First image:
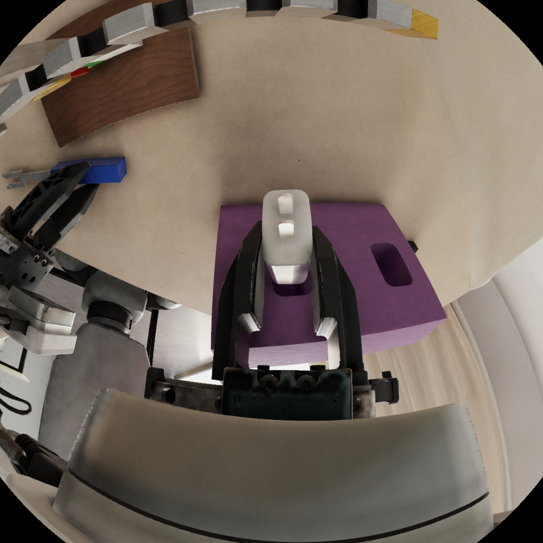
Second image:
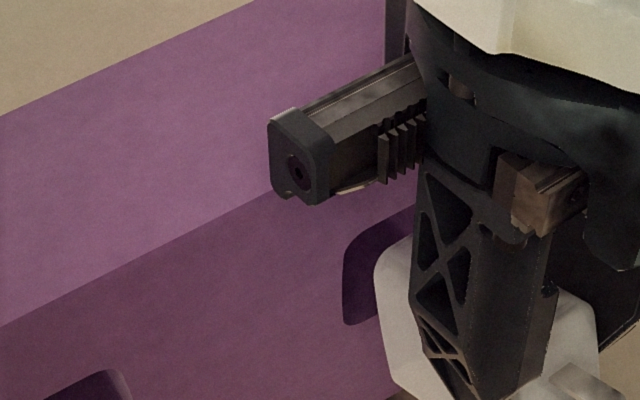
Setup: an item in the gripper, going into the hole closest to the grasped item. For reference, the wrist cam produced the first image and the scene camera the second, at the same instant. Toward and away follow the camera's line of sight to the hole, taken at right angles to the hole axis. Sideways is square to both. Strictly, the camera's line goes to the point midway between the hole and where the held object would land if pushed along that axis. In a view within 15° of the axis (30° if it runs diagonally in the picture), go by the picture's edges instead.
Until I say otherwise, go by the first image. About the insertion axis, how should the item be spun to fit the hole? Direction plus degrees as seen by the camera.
CCW 5.8°
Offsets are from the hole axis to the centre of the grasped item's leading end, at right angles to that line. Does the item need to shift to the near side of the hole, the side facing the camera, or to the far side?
near
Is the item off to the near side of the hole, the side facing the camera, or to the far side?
far
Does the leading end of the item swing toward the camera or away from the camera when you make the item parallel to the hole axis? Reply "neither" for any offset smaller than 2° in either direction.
Toward
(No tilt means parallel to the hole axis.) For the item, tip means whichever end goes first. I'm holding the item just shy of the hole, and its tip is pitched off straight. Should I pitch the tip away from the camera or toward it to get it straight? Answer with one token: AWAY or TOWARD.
TOWARD
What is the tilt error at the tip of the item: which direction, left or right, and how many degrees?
Right, 3.2°
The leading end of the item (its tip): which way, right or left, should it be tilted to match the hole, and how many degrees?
Left, 3.2°
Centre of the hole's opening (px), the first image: (290, 268)
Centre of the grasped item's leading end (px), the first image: (288, 254)
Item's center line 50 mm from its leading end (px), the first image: (286, 219)
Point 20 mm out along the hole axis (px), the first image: (292, 248)
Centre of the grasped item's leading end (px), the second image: (418, 303)
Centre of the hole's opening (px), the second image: (390, 264)
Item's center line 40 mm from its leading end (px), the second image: (544, 383)
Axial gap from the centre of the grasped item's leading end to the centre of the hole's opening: 10.4 mm
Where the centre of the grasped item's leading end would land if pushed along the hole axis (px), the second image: (394, 270)
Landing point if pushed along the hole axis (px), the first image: (287, 264)
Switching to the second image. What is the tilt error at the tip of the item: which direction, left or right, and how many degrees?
Left, 16.1°
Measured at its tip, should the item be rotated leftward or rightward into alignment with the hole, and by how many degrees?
Rightward, 16.1°
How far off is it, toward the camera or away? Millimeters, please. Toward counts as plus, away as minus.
-4.1 mm
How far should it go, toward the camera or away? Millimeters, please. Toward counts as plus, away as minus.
+4.1 mm
